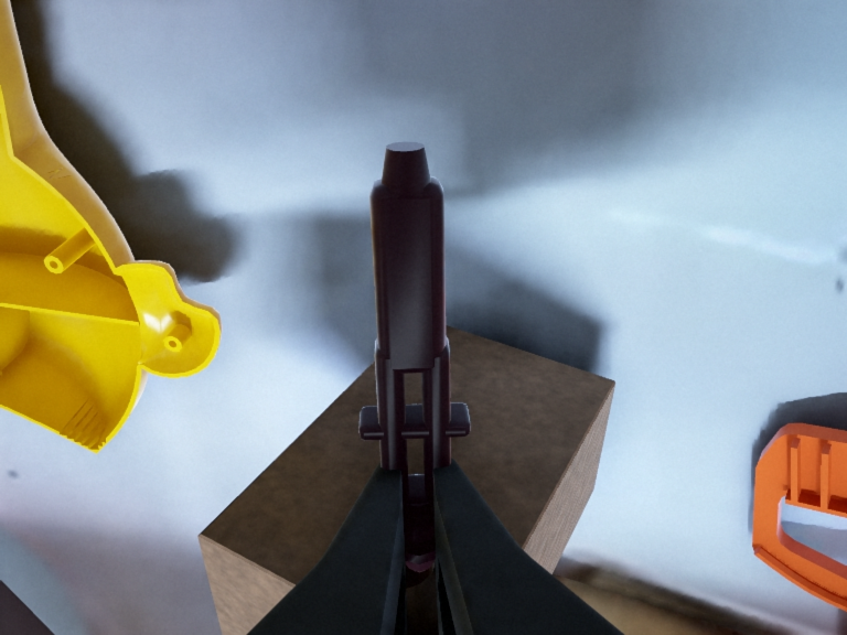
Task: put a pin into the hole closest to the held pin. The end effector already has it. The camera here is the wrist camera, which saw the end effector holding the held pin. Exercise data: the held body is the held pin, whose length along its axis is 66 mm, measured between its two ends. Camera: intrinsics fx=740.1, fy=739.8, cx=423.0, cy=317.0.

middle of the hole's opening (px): [398, 555]
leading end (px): [419, 566]
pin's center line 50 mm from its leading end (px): [409, 270]
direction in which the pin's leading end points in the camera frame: [0.02, 0.91, 0.42]
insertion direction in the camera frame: [-0.01, 0.82, 0.57]
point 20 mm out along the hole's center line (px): [397, 469]
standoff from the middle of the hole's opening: 2.5 mm
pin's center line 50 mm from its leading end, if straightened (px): [422, 302]
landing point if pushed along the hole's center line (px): [419, 576]

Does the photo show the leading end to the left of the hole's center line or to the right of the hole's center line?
right

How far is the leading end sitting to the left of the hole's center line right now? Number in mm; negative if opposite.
-3.3

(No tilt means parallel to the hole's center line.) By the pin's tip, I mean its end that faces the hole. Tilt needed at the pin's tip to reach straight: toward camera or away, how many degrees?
Away, 10°

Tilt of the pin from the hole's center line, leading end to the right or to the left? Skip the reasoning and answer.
right

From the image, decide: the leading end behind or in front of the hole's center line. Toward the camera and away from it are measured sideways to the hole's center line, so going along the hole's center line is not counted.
in front

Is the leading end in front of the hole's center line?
yes
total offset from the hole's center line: 5.3 mm
